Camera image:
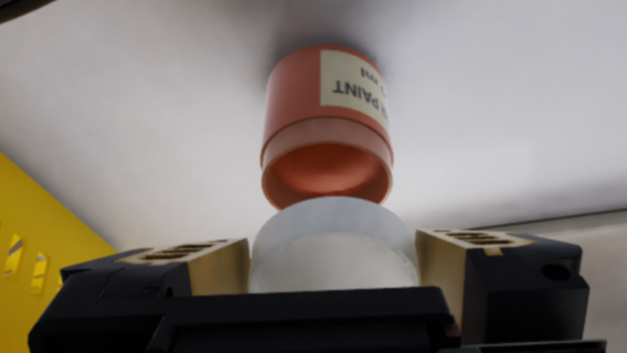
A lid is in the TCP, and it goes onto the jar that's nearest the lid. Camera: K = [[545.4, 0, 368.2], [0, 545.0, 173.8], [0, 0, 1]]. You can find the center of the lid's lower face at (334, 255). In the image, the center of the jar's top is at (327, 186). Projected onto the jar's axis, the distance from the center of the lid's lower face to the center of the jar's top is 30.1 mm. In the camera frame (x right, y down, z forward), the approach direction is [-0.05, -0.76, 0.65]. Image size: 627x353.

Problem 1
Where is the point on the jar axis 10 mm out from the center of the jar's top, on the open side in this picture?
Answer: (327, 207)

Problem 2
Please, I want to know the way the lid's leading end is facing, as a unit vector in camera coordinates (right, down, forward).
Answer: [-0.07, -0.63, 0.77]

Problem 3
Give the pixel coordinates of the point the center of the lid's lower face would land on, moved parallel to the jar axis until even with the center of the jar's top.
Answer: (333, 186)

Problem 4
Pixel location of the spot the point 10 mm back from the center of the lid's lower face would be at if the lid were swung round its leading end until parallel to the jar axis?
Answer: (334, 282)

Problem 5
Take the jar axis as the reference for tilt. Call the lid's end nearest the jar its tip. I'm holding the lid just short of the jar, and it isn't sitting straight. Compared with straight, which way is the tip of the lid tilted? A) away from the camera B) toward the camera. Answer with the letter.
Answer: A

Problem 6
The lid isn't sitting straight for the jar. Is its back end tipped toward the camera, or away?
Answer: Toward

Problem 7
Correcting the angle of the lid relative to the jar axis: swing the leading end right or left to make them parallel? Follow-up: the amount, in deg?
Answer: 0 degrees

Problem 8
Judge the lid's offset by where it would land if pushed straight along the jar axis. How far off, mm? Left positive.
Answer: -2 mm

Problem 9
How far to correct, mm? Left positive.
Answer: 2 mm

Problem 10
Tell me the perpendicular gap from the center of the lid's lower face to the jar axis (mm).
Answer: 2 mm
